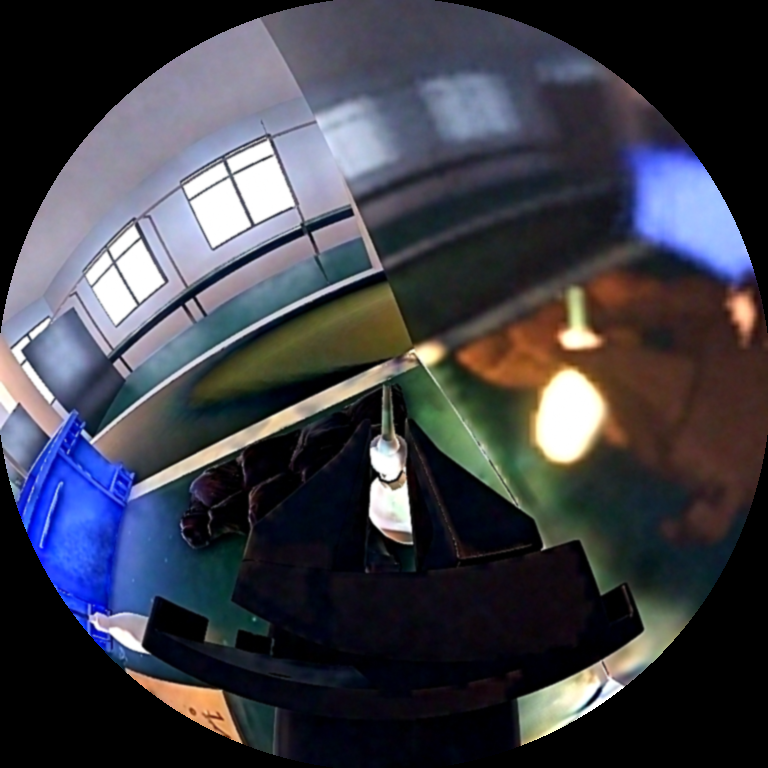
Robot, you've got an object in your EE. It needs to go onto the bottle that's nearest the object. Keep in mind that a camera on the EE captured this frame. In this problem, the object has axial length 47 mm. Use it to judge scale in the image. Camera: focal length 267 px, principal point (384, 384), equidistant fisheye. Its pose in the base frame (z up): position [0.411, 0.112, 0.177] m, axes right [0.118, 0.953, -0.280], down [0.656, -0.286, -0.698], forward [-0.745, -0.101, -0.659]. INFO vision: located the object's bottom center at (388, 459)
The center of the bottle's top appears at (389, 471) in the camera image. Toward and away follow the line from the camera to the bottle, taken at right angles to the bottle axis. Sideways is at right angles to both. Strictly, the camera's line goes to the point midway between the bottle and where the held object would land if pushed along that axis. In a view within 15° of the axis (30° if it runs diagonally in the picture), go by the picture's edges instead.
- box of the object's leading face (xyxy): [370, 444, 407, 475]
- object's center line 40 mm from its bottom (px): (387, 398)
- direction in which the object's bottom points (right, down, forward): [0.03, 0.72, 0.69]
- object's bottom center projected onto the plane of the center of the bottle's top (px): (390, 462)
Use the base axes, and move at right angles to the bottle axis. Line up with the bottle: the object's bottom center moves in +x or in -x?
+x
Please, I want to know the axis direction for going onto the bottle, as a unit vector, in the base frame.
[0.00, 0.00, -1.00]
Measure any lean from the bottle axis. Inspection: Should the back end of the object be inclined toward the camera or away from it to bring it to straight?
The back end should be inclined 6.5° away from the camera.
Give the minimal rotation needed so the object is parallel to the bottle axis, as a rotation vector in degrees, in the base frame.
[14, -2, 0]
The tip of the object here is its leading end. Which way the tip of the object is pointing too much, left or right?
It points too much to the left.
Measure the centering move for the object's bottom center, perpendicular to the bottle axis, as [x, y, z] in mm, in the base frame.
[4.8, -0.9, 0.0]
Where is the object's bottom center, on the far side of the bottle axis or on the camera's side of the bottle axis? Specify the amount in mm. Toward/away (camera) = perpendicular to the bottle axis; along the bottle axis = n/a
far side, 4.3 mm
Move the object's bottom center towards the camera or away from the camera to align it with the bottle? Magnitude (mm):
towards, 4.3 mm
